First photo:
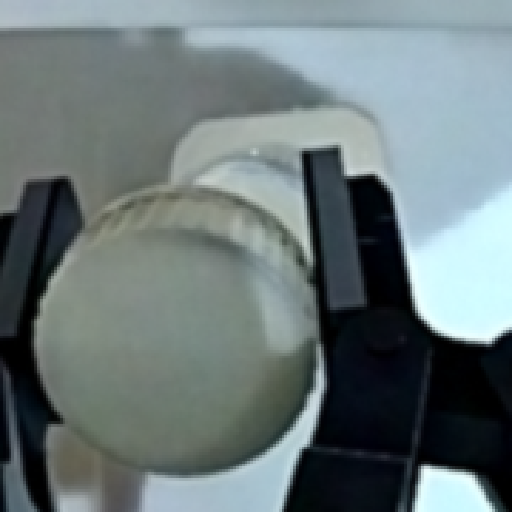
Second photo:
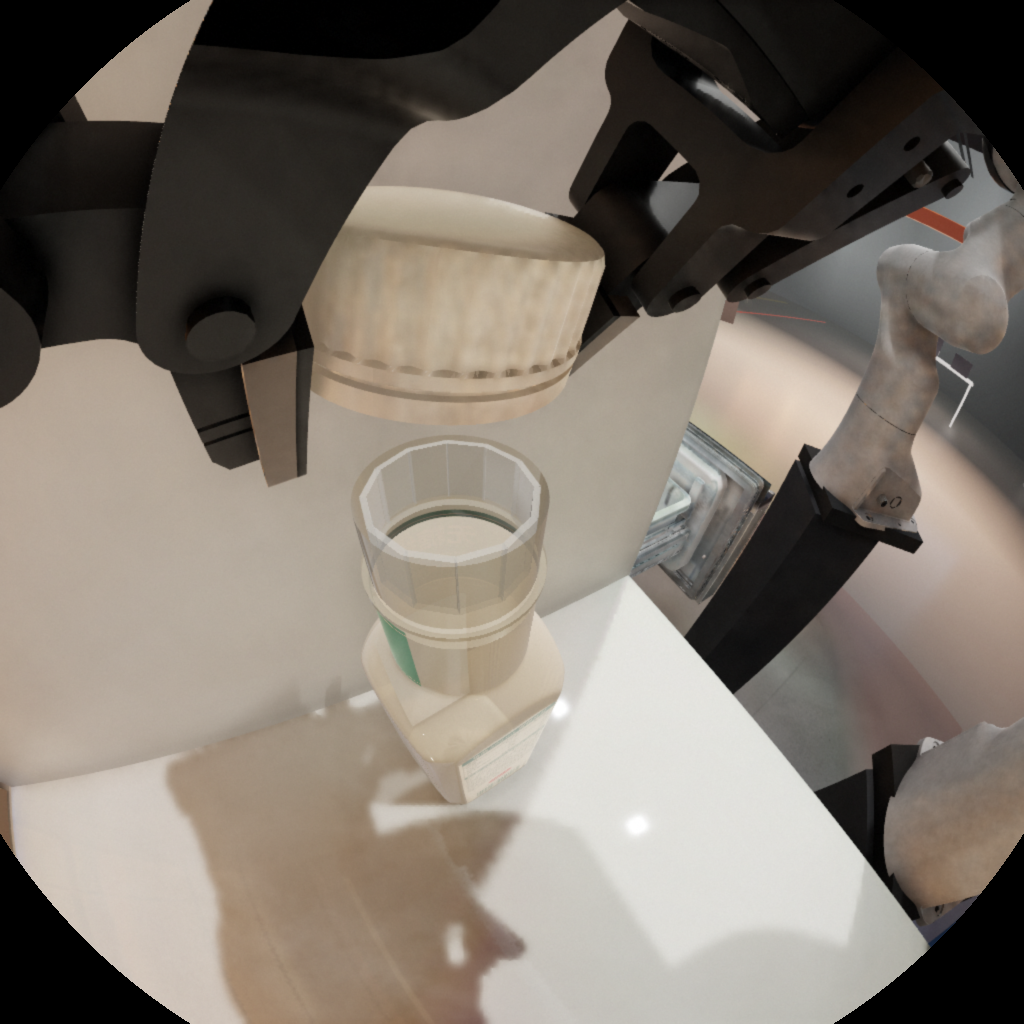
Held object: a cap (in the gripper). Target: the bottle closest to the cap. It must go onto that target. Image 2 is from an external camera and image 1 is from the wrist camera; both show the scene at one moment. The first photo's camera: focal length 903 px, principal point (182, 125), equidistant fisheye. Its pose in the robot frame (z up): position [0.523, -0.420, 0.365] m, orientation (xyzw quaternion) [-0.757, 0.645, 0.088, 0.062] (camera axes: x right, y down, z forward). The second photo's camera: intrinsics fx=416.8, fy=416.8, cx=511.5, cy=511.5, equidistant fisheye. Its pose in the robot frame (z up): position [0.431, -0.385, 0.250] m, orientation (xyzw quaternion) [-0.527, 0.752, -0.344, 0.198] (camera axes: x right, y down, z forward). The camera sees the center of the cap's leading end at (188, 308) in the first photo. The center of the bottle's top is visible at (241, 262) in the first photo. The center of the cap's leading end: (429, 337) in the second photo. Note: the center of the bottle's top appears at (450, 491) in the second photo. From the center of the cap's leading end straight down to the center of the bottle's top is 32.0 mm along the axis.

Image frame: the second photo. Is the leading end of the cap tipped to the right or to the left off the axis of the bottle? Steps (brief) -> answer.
Leading end at (429, 337)
10 mm back along its center line: (439, 273)
If it were straight, that would be at (428, 270)
The difference has a component of 11.2 px to the right
At about 7.54 px/mm, that's 11.2 / 7.54 = 1.5 mm
Its rear end leans asin(1.5 / 10) = 9° that way, so its leading end points to the left
So: left
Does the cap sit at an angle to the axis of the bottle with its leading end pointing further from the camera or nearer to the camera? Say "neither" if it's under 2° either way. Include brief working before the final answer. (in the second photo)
Leading end at (429, 337)
10 mm back along its center line: (439, 273)
If it were straight, that would be at (428, 270)
The difference has a component of 1.7 px nearer to the camera
At about 1.3 px/mm, that's 1.7 / 1.3 = 1.3 mm
Its rear end leans asin(1.3 / 10) = 7° that way, so its leading end points further from the camera
So: further
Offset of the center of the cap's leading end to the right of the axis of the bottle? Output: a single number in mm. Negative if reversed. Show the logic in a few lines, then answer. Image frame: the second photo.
Leading end at (429, 337), bottle at (450, 491)
Gap along the axis ≈ 32.0 mm
Pushed straight on, it lands at (437, 502)
Its miss has a component of 13.1 px to the left
Scale that way ≈ 5.24 px/mm
Offset = 13.1 / 5.24 = 2.5 mm
So: -2.5
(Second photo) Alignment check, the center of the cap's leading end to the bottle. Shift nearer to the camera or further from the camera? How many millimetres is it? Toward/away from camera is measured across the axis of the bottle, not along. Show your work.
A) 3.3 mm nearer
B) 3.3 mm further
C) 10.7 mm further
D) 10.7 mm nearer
The second photo: leading end at (429, 337), bottle at (450, 491)
The first photo: leading end at (188, 308), bottle at (241, 262)
Let g be the gap along the axis, d the offset away from the second photo's camera, and s the offset to the right in the second photo
s ≈ -2.5 mm
In the second photo it looks 22.2 mm out along the axis: 0.76 g + 0.65 d + 0.01 s = 22.2
In the first photo it looks 10.9 mm out along the axis: 0.22 g - 0.92 d - 0.31 s = 10.9
Solving: g = 32.1 mm, d = -3.3 mm
So: B
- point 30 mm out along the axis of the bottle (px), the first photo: (213, 294)
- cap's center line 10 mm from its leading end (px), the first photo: (180, 335)
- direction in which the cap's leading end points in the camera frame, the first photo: [0.12, -0.20, 0.97]
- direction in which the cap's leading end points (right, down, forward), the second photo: [-0.23, 0.63, 0.74]
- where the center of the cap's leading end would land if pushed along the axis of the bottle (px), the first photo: (223, 272)
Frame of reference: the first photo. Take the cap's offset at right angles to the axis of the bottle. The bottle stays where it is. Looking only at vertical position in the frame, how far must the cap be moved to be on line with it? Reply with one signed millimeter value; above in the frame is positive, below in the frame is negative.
+2.1 mm
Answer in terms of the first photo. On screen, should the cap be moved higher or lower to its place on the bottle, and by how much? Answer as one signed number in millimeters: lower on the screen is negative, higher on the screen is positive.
+2.1 mm
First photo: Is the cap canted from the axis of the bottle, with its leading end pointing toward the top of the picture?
yes
